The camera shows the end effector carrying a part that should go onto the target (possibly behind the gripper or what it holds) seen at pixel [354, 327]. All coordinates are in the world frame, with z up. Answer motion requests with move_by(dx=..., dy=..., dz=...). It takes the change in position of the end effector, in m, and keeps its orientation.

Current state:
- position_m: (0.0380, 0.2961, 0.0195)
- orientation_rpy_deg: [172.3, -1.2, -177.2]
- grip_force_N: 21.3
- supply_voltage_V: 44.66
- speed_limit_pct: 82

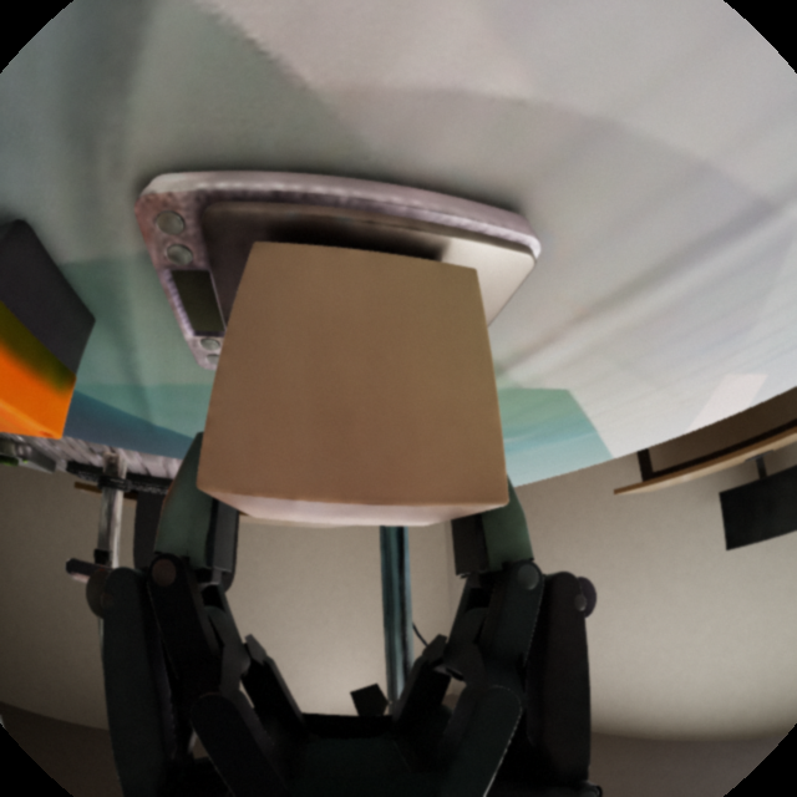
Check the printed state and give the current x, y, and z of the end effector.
(0.0380, 0.2961, 0.0195)
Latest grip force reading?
21.3 N
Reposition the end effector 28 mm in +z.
move_by(dx=0.0000, dy=0.0000, dz=0.0280)
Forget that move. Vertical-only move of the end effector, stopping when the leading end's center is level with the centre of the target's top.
move_by(dx=0.0000, dy=0.0000, dz=-0.0082)
